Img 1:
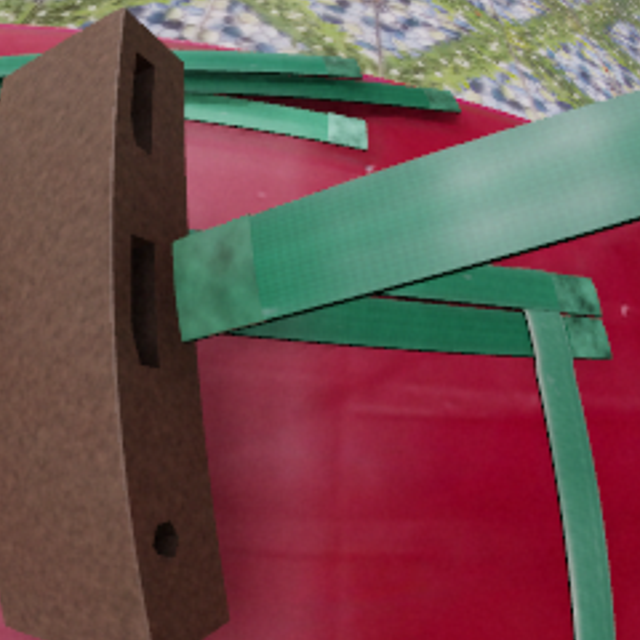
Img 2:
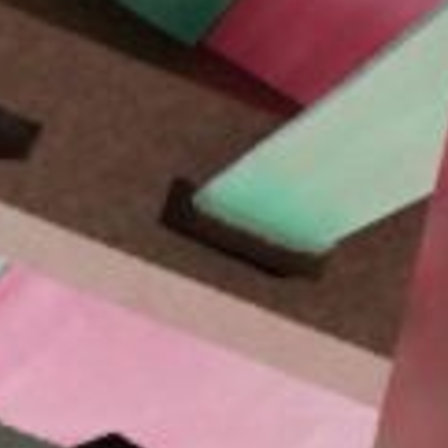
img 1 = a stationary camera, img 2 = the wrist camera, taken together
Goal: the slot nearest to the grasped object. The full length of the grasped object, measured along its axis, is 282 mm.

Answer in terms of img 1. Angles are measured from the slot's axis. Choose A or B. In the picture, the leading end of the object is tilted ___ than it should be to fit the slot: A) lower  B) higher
A

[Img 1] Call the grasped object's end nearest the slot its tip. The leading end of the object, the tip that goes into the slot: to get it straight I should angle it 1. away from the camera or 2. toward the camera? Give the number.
2

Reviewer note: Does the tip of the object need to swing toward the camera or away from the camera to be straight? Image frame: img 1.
The tip needs to swing 3.6° toward the camera.
